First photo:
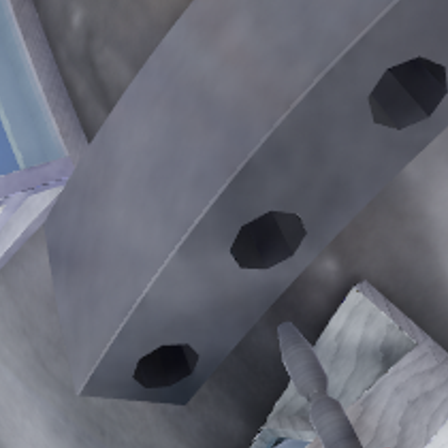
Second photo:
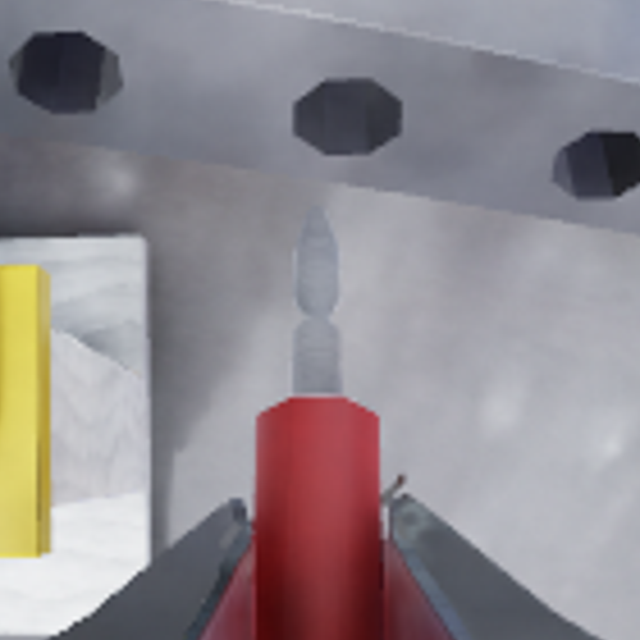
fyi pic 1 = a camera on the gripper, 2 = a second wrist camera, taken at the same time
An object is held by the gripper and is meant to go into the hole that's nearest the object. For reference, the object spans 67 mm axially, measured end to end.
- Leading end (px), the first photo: x=284, y=325
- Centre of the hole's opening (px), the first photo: x=268, y=241
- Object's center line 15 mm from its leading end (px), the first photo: x=314, y=389
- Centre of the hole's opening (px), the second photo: x=347, y=118
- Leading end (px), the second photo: x=316, y=211
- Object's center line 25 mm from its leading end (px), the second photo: x=317, y=373
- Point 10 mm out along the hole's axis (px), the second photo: x=350, y=170
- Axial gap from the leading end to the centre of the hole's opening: 18.4 mm
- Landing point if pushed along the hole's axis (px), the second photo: x=313, y=111
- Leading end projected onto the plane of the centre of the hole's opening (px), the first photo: x=252, y=258

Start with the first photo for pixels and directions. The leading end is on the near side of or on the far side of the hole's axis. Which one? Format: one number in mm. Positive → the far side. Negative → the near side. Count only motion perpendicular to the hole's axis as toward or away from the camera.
2.5

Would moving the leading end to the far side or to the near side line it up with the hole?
Near side

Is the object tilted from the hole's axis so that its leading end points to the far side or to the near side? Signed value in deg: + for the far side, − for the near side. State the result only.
-1
